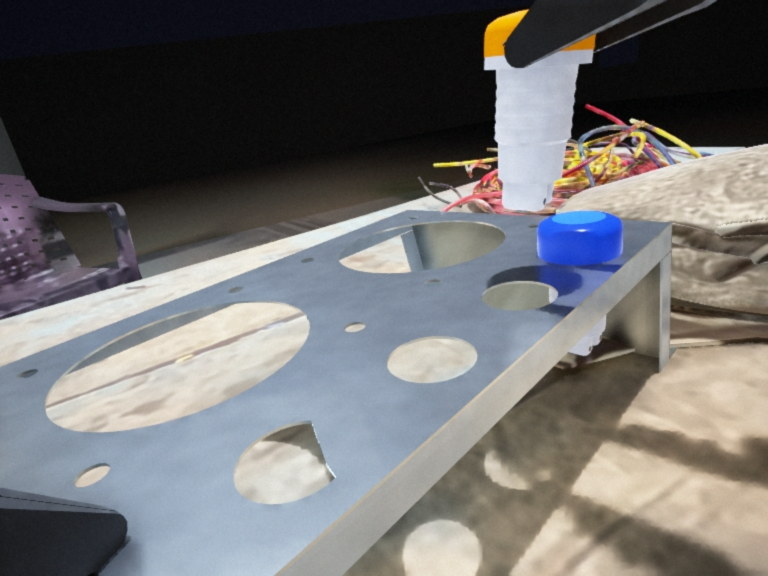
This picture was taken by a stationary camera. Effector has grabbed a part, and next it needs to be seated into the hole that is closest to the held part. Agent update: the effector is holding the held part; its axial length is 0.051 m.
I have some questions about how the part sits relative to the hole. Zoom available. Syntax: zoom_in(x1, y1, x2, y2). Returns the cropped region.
zoom_in(338, 0, 768, 430)
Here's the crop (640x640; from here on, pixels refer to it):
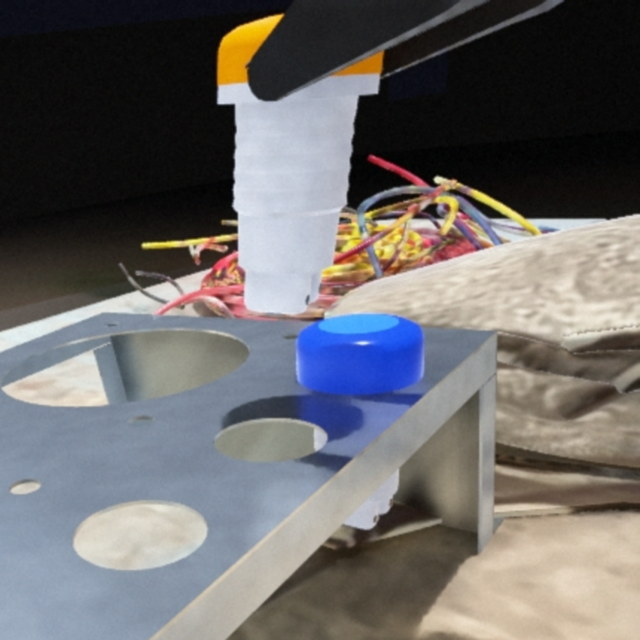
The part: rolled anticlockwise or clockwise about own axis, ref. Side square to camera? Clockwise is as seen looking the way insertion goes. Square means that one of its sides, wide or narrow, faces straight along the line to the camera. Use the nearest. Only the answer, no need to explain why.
clockwise
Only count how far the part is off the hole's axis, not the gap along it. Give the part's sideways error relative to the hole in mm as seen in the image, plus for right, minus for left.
+3.7 mm
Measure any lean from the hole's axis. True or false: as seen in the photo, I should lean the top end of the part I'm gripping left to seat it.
True
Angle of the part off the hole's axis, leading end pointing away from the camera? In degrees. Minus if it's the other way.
2
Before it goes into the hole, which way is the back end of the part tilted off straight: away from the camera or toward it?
The back end is tilted 2° toward the camera.
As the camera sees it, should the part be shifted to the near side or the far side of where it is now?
the near side
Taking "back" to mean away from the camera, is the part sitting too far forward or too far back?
too far back
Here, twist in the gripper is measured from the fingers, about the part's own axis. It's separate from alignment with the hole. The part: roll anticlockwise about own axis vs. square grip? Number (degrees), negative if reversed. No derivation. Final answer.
8
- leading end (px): (282,307)
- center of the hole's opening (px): (269,438)
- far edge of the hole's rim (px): (268,418)
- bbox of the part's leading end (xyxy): [242, 297, 320, 319]
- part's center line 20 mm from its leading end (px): (288,203)
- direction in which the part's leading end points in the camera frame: [0.06, 0.91, 0.41]
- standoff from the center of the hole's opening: 23.0 mm
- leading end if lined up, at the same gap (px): (262,324)
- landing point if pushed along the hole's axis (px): (286,414)
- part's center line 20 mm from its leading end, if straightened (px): (277,203)
